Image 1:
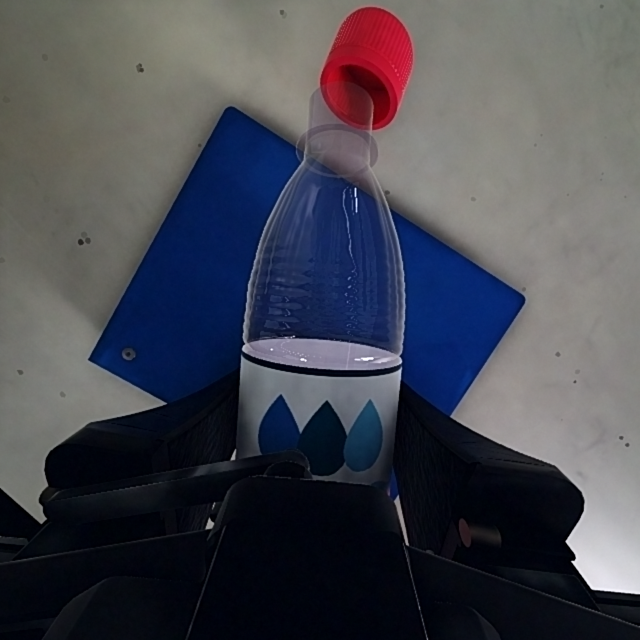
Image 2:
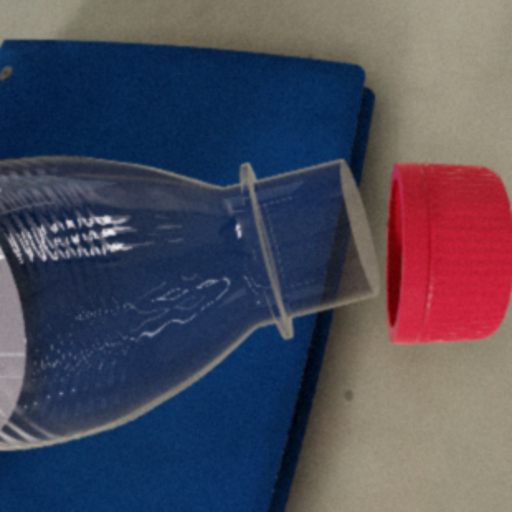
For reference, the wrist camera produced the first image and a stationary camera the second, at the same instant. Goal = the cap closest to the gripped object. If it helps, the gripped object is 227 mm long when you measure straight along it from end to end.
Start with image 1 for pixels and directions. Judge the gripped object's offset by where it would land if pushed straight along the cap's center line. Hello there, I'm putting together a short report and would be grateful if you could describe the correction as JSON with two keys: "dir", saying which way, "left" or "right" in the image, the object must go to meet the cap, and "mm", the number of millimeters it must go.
{"dir": "right", "mm": 4.6}
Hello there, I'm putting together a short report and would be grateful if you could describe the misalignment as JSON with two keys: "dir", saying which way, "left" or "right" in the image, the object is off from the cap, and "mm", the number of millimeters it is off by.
{"dir": "left", "mm": 4.6}
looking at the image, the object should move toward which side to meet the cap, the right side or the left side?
the right side
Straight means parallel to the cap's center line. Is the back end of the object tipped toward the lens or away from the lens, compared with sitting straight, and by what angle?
Toward the lens, 4°
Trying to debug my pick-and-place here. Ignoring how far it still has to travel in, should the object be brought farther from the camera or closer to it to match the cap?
Closer
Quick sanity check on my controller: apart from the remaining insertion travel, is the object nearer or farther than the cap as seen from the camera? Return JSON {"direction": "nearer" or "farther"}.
{"direction": "farther"}
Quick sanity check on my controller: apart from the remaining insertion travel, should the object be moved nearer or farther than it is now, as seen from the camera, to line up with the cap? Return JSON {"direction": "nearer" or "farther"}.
{"direction": "nearer"}
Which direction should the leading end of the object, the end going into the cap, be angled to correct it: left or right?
right
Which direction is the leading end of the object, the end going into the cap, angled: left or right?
left
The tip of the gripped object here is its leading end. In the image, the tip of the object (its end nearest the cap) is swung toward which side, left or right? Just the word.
left
